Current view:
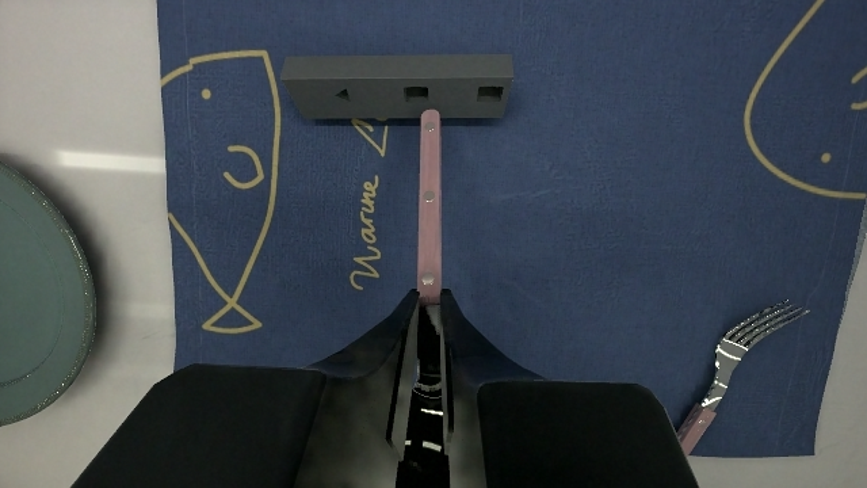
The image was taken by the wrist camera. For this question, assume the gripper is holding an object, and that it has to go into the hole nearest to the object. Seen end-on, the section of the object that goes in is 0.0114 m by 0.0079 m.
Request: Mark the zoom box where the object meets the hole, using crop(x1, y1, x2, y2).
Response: crop(370, 50, 510, 190)
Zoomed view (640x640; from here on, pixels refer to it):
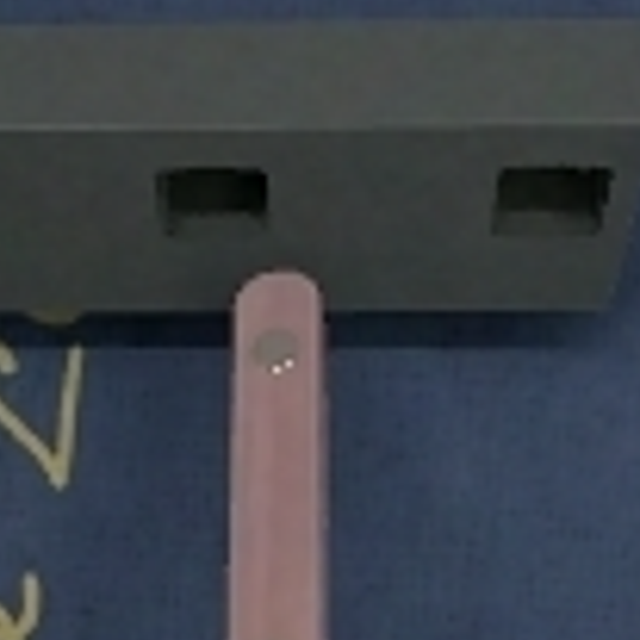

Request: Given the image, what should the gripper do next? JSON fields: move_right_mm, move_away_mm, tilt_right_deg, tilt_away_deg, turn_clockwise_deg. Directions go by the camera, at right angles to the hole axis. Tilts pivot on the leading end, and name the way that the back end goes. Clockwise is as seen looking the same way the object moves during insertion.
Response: {"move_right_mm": -9.7, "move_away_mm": 0.2, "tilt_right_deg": -1, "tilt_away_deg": -2, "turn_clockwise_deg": 6}

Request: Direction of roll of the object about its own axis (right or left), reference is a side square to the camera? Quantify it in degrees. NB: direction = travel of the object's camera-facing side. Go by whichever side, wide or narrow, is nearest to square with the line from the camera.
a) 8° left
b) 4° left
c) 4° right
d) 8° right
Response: a

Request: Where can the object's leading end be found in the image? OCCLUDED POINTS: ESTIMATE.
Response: (281, 289)

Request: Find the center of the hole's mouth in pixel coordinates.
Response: (213, 205)

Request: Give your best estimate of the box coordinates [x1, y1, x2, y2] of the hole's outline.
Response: [152, 167, 270, 240]

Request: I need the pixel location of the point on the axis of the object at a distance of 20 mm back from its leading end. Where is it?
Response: (279, 413)

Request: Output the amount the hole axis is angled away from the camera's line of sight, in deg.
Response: 42

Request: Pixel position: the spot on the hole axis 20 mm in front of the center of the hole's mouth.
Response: (207, 319)

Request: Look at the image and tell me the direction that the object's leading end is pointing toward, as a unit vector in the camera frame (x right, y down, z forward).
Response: [0.01, -0.95, 0.31]

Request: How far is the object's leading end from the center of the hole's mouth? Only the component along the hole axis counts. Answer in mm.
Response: 14.3 mm

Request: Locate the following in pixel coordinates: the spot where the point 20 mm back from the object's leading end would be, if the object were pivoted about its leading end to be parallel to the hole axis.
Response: (277, 410)

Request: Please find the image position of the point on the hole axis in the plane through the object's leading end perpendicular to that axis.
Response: (209, 286)

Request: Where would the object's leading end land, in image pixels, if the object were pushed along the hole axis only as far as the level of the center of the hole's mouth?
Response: (283, 208)
